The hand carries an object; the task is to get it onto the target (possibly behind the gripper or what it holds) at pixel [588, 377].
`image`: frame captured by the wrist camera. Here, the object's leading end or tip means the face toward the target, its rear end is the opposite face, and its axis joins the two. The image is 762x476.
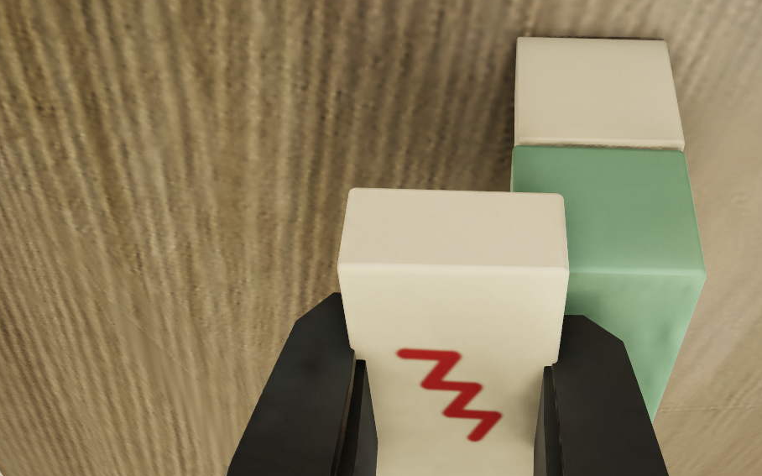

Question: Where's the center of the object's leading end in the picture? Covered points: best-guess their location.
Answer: [459, 327]
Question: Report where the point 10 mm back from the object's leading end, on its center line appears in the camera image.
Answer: [457, 378]
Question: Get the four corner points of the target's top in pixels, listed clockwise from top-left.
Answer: [511, 270], [710, 275], [644, 453], [499, 452]
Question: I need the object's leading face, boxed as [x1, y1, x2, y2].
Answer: [348, 185, 566, 427]
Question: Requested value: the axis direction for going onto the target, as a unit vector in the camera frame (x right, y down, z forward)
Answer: [-0.02, -0.82, 0.58]
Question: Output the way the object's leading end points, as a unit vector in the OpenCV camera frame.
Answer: [-0.03, -0.78, 0.63]
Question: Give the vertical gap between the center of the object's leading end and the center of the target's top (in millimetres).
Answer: 2.5
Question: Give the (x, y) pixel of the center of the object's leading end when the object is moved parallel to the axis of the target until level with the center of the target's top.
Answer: [459, 315]
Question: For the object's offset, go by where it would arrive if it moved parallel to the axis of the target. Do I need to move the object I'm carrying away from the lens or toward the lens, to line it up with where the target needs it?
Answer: I need to move it away from the lens.
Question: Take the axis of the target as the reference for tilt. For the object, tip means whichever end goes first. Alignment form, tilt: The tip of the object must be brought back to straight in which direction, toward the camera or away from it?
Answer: The tip must be brought back 4° toward the camera.
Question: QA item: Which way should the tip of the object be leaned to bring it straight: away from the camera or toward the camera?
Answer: The tip should be leaned 4° toward the camera.
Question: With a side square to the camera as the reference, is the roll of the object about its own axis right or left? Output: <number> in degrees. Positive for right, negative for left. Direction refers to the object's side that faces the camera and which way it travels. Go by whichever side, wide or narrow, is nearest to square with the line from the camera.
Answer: -1
